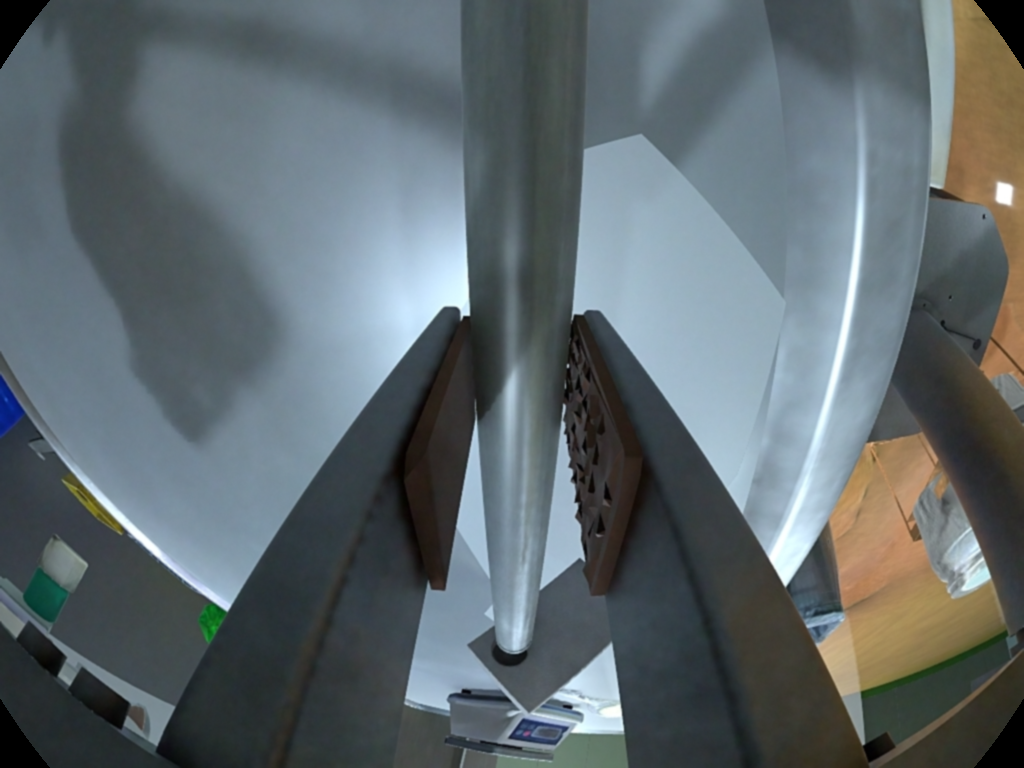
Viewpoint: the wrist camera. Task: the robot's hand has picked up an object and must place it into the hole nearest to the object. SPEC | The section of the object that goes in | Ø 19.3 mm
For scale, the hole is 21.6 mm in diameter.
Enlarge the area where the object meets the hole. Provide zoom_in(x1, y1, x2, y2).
zoom_in(450, 600, 550, 700)
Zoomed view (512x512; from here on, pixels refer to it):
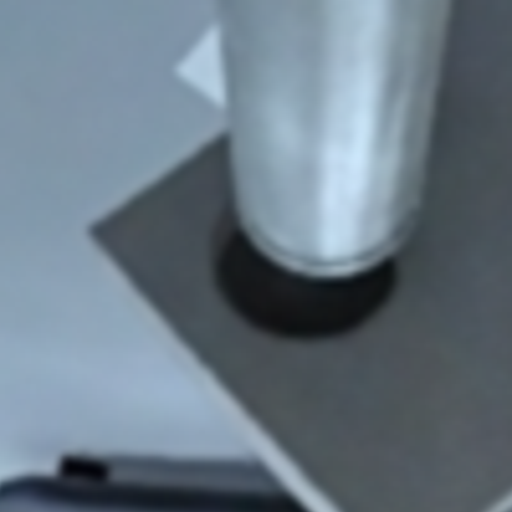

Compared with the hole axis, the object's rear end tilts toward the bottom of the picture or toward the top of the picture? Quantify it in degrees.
2° up

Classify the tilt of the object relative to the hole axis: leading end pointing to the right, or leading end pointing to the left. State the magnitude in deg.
0°

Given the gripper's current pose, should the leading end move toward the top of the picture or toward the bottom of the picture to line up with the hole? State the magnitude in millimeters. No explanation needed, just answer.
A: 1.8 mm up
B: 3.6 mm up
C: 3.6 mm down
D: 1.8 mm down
D

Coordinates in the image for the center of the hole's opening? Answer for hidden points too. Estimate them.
(305, 252)

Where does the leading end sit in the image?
(327, 194)

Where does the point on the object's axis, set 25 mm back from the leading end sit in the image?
(329, 121)

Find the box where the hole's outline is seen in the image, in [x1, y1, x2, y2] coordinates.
[209, 166, 401, 339]

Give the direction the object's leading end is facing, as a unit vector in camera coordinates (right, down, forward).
[0.00, 0.79, 0.61]

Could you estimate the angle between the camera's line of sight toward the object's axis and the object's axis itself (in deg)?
17

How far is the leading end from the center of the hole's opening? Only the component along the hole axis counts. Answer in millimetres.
Can't tell exactly when looking along the axis: roughly 11 to 38 mm. A side view would help.

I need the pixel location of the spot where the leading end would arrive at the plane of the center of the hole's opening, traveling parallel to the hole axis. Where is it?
(325, 237)
